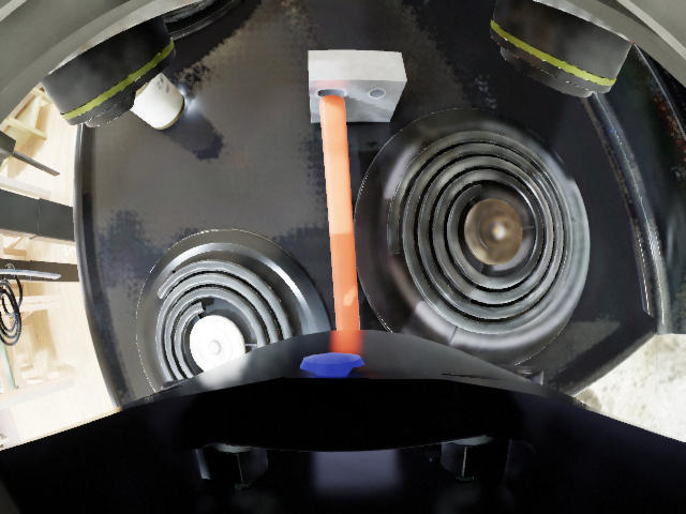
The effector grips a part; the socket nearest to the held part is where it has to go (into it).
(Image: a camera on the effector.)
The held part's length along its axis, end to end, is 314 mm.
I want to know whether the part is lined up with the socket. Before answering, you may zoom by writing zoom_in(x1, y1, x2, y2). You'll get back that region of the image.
zoom_in(270, 60, 380, 170)
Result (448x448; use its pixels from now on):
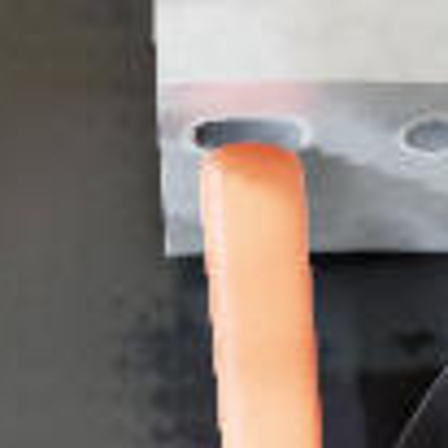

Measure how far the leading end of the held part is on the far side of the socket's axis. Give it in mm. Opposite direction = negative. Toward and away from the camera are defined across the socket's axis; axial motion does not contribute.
2

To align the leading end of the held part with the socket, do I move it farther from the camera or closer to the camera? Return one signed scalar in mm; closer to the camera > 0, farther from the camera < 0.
2
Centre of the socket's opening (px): (247, 135)
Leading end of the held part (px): (249, 149)
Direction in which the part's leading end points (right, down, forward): [-0.07, -0.99, 0.09]
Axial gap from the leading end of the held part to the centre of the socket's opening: 1 mm
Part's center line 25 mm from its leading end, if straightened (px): (256, 276)
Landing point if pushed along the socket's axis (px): (249, 142)
